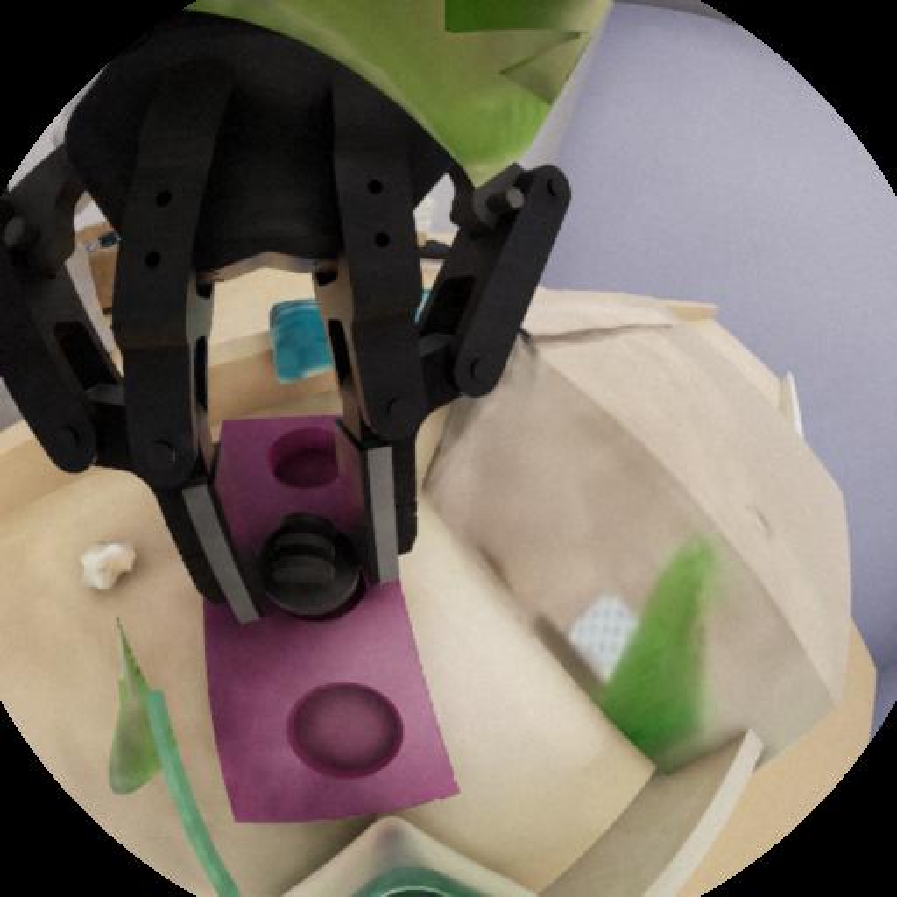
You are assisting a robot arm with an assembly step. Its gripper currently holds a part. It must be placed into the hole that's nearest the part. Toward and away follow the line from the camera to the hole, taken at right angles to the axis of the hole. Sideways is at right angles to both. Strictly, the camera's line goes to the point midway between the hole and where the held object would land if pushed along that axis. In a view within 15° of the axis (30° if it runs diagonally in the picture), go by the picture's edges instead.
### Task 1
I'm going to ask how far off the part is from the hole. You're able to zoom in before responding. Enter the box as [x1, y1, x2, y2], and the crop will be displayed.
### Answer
[180, 470, 400, 690]
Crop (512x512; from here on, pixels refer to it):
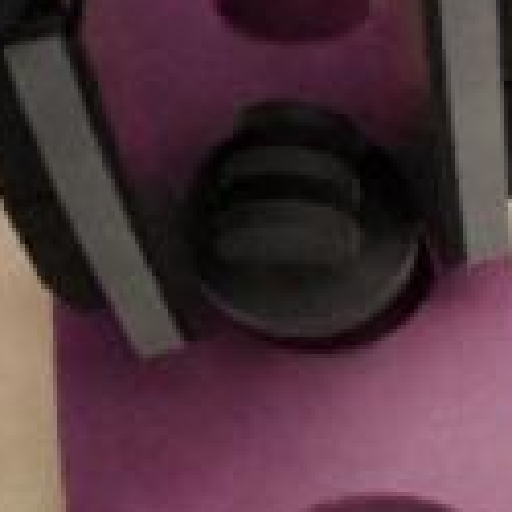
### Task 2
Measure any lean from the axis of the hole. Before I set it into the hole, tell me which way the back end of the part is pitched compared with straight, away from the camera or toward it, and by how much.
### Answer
Away from the camera by 3.3°
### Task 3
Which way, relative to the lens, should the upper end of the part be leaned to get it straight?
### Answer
Toward the lens
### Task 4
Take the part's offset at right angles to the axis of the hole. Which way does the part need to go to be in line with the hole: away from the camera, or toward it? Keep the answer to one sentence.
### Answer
It needs to go toward the camera.
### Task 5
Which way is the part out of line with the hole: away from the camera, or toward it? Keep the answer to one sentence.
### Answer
It is out of line away from the camera.
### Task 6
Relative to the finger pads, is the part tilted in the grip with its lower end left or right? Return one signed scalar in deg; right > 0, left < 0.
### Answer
-0.1
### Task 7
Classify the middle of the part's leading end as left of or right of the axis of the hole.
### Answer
left
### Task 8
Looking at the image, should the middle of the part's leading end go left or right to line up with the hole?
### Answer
right
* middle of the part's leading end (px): [302, 240]
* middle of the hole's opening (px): [319, 247]
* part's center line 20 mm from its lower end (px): [283, 163]
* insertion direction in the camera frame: [-0.24, 0.64, 0.73]
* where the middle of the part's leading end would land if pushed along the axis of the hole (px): [303, 243]
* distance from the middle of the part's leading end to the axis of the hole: 2.1 mm
